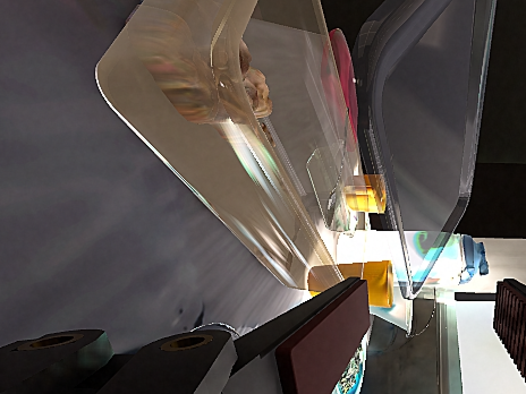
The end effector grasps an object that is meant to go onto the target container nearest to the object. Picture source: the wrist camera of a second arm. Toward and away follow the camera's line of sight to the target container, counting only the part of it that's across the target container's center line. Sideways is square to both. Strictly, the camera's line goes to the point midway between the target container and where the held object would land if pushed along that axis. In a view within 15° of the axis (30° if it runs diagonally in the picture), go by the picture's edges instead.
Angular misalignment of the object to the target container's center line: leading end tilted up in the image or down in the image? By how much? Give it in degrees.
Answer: Up, 16°
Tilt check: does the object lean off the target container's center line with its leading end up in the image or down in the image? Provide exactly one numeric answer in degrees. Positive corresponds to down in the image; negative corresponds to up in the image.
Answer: -16
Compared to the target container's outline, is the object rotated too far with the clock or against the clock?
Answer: against
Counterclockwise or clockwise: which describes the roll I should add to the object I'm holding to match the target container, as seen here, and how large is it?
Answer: Clockwise, 3°.
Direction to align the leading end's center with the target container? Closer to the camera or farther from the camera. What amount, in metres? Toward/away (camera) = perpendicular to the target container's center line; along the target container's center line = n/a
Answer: Unclear from this view: probably between 0.005 m farther and 0.021 m farther. I'd look again from closer, or from another side.
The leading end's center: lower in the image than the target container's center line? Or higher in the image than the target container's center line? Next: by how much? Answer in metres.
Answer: Higher, 0.003 m
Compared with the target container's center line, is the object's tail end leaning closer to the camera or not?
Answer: Yes
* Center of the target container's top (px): (336, 171)
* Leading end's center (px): (435, 169)
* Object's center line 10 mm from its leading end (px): (445, 173)
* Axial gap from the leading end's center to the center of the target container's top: 0.094 m
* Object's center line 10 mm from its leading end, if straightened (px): (446, 169)
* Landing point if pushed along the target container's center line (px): (330, 167)
